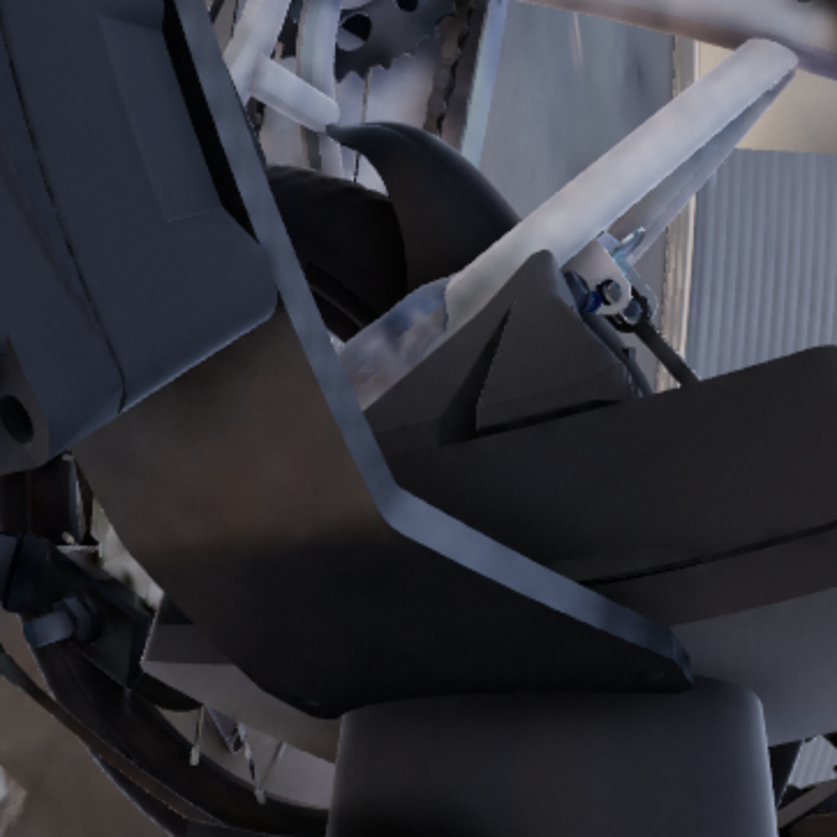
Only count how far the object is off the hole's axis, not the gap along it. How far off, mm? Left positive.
3.9 mm
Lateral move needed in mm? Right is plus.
3.9 mm
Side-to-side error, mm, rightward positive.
-3.9 mm
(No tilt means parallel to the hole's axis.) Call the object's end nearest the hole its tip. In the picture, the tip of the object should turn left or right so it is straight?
left
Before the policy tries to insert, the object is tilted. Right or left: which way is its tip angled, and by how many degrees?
Right, 10 degrees
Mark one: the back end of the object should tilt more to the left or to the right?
right
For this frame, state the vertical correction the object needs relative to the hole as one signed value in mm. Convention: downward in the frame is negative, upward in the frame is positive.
+2.5 mm
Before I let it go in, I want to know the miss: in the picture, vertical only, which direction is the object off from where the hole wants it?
Down
